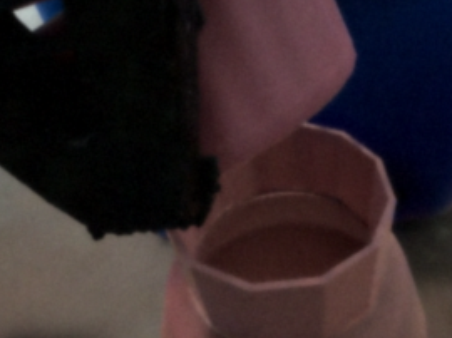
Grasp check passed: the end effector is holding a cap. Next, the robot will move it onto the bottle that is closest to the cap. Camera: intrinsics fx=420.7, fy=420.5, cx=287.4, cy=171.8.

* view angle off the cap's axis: 78 degrees
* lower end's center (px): [226, 128]
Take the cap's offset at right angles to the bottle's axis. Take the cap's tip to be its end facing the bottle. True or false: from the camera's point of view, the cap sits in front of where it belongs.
False
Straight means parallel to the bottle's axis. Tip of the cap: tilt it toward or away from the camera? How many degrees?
Away, 22°
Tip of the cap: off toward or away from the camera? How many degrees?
Toward, 22°
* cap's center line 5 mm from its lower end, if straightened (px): [221, 105]
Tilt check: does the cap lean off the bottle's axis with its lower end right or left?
right
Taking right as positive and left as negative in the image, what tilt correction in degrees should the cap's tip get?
-20°
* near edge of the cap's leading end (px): [199, 191]
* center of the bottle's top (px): [277, 189]
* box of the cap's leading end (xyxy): [97, 60, 357, 217]
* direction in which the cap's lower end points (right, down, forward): [0.45, 0.82, 0.37]
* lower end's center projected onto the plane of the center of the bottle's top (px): [238, 187]
